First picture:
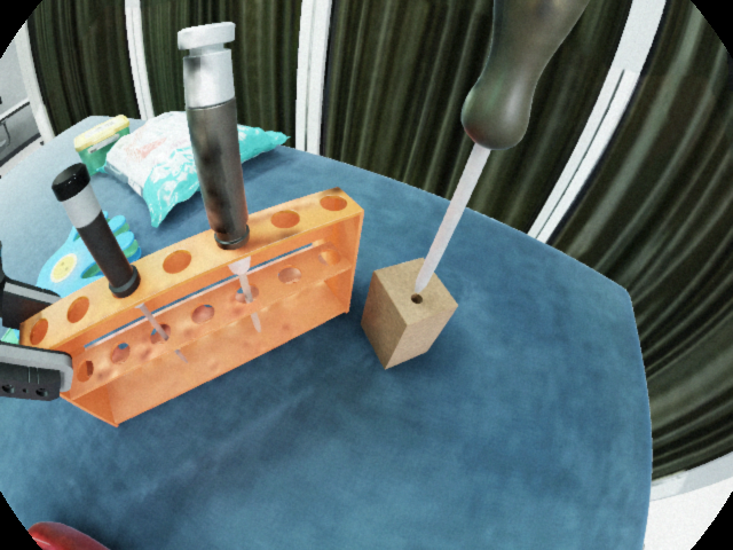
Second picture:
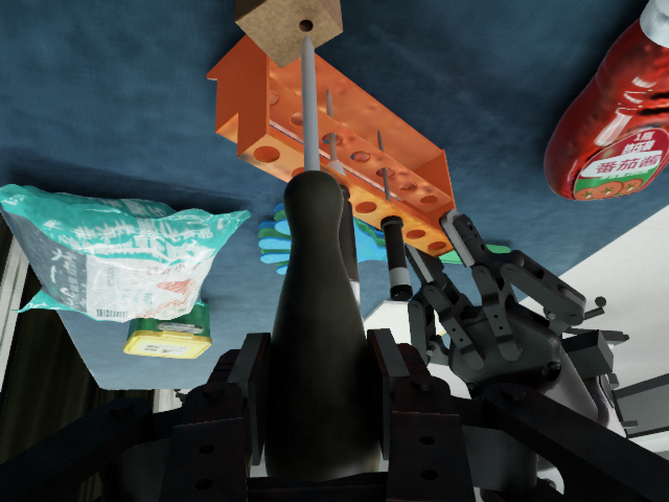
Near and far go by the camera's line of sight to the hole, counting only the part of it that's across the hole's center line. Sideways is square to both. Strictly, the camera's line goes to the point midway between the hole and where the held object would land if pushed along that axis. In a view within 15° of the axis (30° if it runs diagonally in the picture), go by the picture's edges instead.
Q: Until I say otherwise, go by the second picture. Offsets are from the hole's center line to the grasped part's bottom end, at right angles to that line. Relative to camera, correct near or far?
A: Near

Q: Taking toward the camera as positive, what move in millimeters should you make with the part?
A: 2 mm

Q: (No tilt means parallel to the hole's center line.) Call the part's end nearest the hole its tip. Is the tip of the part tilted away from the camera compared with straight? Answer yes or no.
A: yes

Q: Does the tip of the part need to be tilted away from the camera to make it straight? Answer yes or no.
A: no

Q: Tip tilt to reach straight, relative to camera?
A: 2° toward the camera.
